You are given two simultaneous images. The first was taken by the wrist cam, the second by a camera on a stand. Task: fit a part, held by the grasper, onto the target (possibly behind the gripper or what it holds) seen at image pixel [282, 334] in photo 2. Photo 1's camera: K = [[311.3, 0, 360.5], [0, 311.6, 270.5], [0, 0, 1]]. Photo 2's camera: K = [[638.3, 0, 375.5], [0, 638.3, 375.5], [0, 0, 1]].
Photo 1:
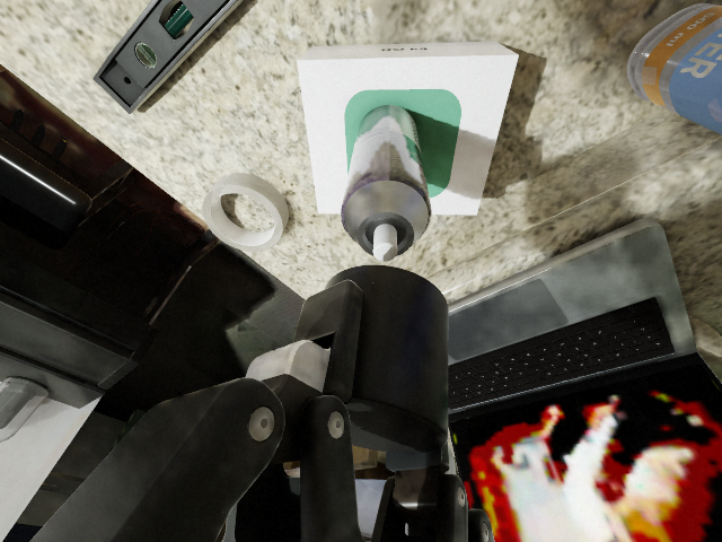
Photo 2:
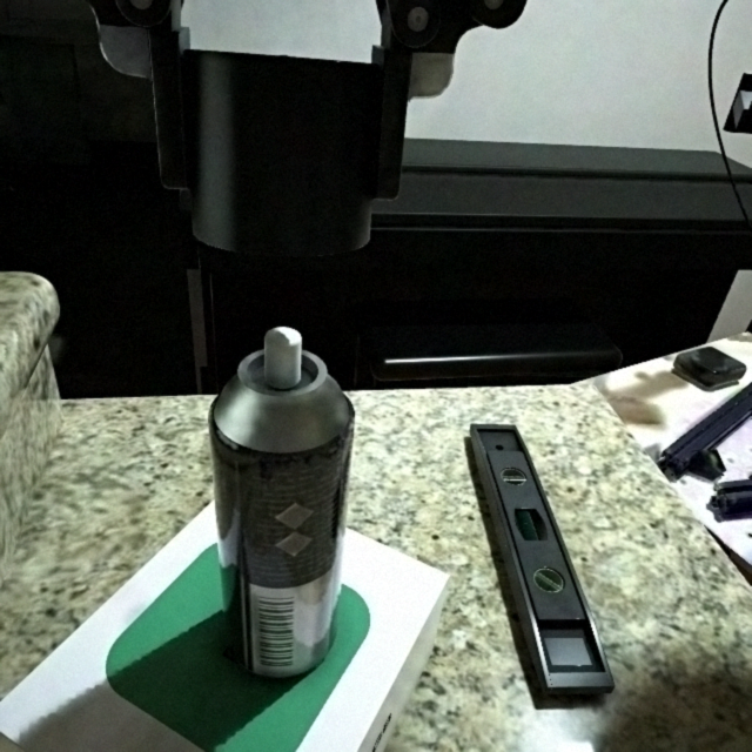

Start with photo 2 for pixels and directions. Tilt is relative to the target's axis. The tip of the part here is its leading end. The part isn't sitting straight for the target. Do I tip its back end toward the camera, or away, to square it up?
Toward
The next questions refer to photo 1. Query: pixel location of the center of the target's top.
(385, 253)
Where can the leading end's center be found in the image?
(383, 307)
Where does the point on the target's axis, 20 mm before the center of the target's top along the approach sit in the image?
(384, 282)
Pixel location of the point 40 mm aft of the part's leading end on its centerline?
(367, 406)
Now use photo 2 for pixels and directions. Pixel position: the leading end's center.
(283, 233)
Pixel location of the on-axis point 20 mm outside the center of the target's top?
(283, 278)
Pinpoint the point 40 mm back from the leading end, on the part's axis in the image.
(283, 85)
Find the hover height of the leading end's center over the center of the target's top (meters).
0.0345 m
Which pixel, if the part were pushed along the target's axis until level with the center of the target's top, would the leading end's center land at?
(282, 334)
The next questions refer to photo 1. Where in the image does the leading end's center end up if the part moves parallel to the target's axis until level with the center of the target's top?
(384, 254)
